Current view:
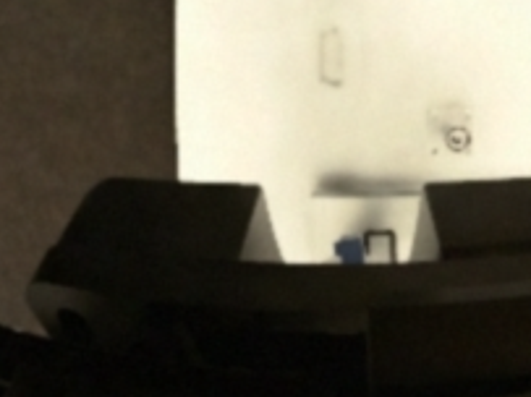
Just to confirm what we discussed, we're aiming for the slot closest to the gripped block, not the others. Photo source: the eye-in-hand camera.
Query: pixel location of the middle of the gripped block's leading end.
(353, 259)
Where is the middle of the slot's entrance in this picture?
(379, 260)
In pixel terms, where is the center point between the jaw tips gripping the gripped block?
(351, 265)
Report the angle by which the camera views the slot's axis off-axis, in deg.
22°
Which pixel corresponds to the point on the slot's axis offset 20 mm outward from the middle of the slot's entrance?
(382, 283)
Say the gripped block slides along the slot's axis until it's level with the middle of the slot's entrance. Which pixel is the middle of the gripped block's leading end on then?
(353, 255)
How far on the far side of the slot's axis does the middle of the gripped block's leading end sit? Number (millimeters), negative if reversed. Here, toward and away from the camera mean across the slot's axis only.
-2.5
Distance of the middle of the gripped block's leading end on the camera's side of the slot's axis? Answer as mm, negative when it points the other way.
2.5
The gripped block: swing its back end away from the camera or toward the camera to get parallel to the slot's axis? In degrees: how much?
Unclear from this view: probably between 17° toward and 16° away. A closer look or another angle would help.
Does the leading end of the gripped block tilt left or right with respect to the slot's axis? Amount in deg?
Hard to tell from this view: somewhere between 25° left and 8° right. I'd look again from closer, or from another side.
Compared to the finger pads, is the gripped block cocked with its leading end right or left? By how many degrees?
Hard to tell from this view: somewhere between 25° left and 26° right. I'd look again from closer, or from another side.
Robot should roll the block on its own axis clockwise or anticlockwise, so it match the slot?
clockwise
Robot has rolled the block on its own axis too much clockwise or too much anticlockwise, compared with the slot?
anticlockwise
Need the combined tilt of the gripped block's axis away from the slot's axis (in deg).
4°
